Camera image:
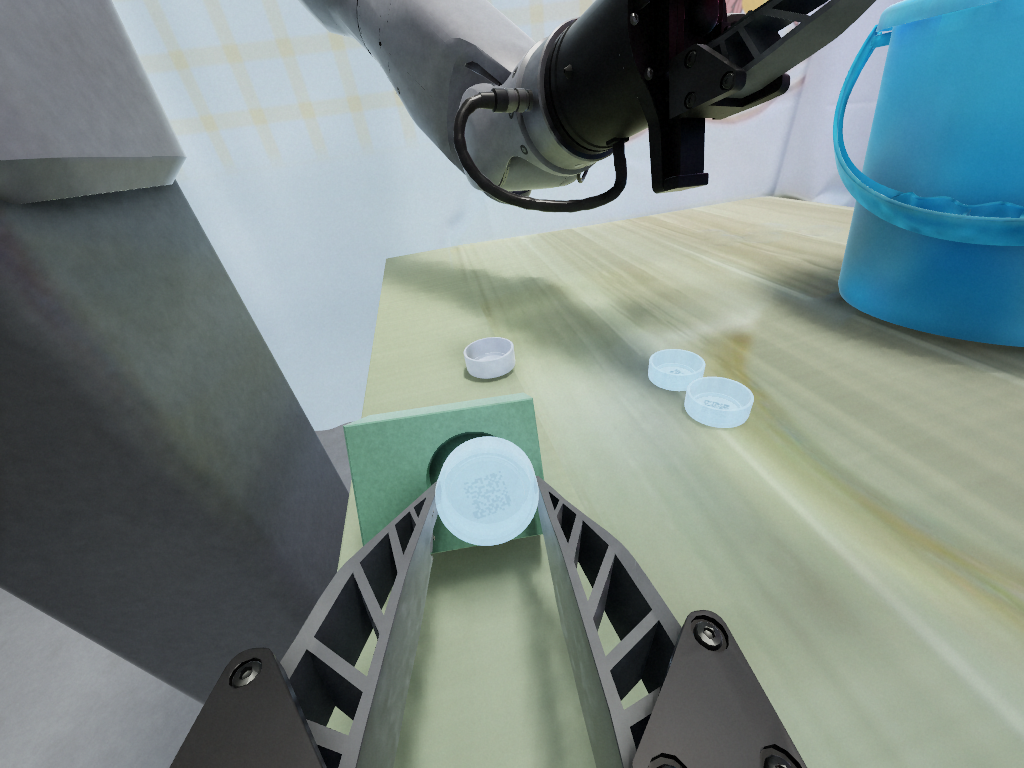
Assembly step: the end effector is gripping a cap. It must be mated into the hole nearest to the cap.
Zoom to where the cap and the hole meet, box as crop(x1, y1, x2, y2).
crop(400, 350, 650, 600)
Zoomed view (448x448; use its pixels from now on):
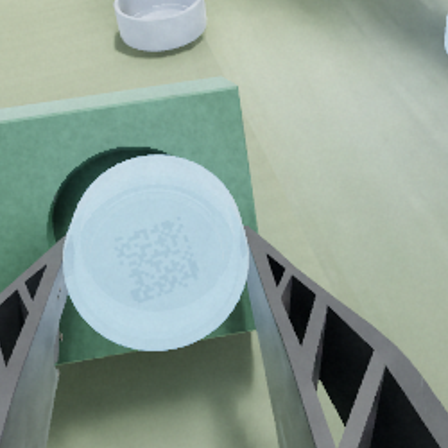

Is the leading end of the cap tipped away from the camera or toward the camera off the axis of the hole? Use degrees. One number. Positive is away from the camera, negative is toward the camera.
-4

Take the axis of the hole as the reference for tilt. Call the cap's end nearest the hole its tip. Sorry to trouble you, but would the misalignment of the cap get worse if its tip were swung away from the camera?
No

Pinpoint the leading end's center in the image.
(157, 237)

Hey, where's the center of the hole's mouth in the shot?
(132, 229)

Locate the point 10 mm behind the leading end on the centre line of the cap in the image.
(156, 259)

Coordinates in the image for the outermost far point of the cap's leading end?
(155, 319)

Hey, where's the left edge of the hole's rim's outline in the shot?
(46, 229)

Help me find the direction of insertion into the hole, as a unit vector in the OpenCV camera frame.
[-0.08, -0.04, 1.00]

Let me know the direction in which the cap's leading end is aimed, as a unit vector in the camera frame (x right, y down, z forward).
[-0.05, -0.12, 0.99]

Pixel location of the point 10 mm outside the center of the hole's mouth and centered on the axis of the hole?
(130, 246)

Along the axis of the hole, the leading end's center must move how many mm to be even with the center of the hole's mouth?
5.3 mm

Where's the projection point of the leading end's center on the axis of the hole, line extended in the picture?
(131, 237)

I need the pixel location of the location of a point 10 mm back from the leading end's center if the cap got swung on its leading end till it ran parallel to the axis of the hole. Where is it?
(157, 255)

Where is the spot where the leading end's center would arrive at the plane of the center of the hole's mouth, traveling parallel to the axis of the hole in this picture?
(156, 229)
